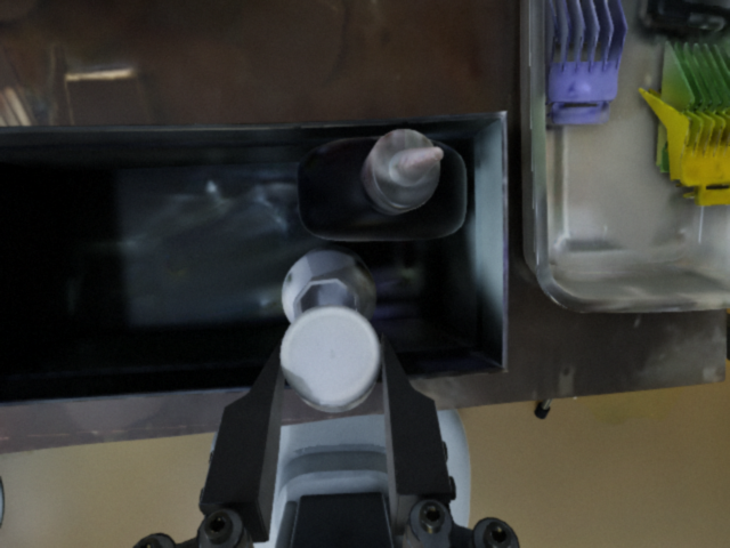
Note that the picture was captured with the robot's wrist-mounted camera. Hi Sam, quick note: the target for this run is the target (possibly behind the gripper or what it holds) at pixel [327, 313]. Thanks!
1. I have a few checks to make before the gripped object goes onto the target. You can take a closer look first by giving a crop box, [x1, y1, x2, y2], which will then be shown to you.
[210, 200, 450, 440]
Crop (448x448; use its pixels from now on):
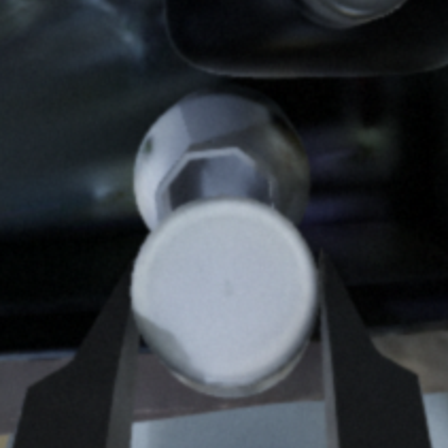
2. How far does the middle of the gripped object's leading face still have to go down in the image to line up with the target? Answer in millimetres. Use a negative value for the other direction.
-15
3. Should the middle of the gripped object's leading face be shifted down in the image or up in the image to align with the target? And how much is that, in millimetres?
15 mm up
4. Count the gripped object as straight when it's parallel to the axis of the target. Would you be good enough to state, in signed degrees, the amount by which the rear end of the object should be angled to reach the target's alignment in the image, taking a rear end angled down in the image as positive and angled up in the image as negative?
+28°
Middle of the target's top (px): x=219, y=211
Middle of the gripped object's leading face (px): x=229, y=307
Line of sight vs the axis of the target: 12 degrees
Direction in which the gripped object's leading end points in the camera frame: [-0.05, 0.36, 0.93]
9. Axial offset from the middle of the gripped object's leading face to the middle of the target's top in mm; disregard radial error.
Hard to tell when looking along the axis: about 10 to 28 mm. A look from the side would help.
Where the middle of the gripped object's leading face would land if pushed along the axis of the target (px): x=231, y=280
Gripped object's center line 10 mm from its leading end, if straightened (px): x=229, y=325
